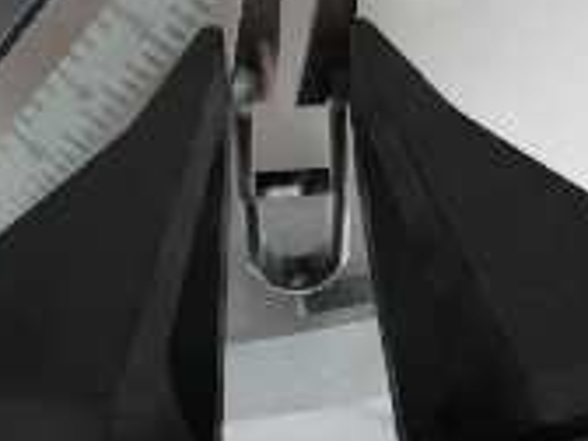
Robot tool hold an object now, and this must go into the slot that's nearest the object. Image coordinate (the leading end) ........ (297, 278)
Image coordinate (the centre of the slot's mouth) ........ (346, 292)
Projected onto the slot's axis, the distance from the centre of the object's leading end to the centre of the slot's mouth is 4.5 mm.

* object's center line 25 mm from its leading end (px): (297, 220)
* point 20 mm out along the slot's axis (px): (323, 223)
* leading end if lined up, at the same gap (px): (341, 277)
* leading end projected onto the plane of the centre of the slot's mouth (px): (302, 292)

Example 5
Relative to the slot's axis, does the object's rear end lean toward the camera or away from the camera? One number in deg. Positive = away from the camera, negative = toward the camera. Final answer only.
-25

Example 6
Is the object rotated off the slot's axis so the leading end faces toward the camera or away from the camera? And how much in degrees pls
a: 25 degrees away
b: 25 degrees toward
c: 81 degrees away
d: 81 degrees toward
a

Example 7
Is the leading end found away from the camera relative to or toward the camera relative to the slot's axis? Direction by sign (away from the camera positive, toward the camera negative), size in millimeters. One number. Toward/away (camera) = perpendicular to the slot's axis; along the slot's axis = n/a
5

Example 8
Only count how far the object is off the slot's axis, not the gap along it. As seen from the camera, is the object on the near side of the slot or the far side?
far

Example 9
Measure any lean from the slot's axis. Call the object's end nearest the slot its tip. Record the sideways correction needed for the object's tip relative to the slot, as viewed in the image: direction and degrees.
Right, 10°

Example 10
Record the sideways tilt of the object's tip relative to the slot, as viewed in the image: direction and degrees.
Left, 10°

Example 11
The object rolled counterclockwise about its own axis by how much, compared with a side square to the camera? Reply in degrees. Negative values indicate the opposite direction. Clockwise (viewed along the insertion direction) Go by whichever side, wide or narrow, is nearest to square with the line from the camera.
3

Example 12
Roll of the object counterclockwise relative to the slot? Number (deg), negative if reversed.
1
